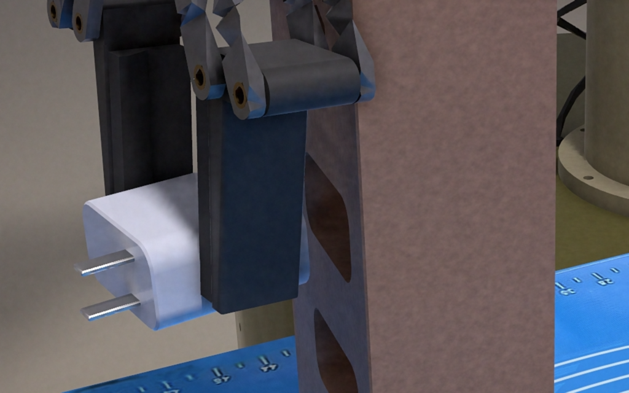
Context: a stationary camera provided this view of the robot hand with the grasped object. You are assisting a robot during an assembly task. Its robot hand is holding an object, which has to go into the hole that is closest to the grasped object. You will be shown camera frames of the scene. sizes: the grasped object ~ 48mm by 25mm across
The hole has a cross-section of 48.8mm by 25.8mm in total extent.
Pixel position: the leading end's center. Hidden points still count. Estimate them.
(266,221)
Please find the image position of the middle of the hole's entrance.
(326,214)
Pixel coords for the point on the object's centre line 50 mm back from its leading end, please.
(100,269)
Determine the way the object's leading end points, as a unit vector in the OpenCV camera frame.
[0.86, -0.25, 0.45]
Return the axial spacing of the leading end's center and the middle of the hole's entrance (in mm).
17 mm
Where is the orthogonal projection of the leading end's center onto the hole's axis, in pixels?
(268,224)
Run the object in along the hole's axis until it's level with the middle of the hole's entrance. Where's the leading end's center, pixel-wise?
(323,212)
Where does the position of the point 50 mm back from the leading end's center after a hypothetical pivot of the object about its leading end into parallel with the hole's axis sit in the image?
(88,249)
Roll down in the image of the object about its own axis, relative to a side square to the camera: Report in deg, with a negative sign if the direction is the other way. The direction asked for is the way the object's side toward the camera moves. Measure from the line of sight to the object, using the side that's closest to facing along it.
25
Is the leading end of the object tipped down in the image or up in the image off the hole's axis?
Up
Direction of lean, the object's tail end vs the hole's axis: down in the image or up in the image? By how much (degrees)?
Down, 7 degrees
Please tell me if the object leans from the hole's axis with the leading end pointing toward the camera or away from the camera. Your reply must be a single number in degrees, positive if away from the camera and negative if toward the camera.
14
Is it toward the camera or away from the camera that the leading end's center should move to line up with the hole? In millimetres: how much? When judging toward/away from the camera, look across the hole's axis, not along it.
Toward, 2 mm
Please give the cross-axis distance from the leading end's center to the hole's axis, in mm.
3 mm
